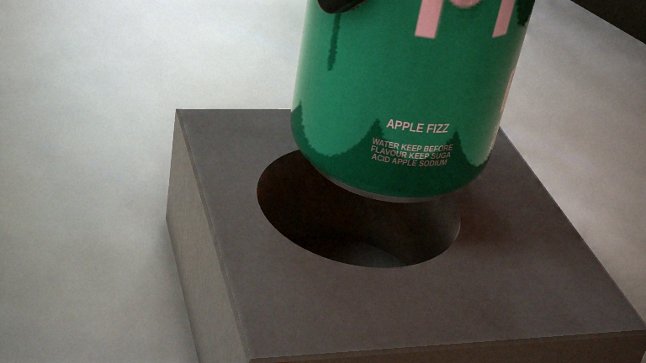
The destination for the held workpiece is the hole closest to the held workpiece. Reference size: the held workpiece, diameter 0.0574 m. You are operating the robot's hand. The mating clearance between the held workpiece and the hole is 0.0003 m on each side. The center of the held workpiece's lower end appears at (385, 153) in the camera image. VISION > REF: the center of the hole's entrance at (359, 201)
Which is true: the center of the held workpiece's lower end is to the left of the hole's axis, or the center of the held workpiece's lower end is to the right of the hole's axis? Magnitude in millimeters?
Right, 4.3 mm
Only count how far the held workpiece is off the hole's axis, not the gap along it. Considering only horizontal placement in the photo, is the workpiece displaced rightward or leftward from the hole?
It's displaced rightward.
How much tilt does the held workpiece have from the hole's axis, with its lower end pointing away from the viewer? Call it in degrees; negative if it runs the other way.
2
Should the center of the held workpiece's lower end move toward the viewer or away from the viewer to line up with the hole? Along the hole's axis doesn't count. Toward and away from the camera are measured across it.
Toward
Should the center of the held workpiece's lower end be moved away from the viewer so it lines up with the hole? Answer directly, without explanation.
No
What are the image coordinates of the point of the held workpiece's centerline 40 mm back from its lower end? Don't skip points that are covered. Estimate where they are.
(412, 29)
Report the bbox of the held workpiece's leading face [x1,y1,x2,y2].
[302, 108, 468, 205]
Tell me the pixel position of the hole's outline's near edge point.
(344, 263)
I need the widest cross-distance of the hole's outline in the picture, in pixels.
207 px
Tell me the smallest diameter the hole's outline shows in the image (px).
116 px
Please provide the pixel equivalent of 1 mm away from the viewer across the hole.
2.0
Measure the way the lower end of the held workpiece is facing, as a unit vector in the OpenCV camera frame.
[-0.14, 0.80, 0.58]
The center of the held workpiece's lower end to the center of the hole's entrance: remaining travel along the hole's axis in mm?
9.4 mm
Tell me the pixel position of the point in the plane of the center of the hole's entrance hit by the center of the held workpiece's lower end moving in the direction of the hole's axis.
(379, 180)
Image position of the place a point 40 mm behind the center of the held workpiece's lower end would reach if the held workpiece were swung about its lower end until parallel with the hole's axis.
(415, 28)
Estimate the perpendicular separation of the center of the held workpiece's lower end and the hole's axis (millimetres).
13.6 mm
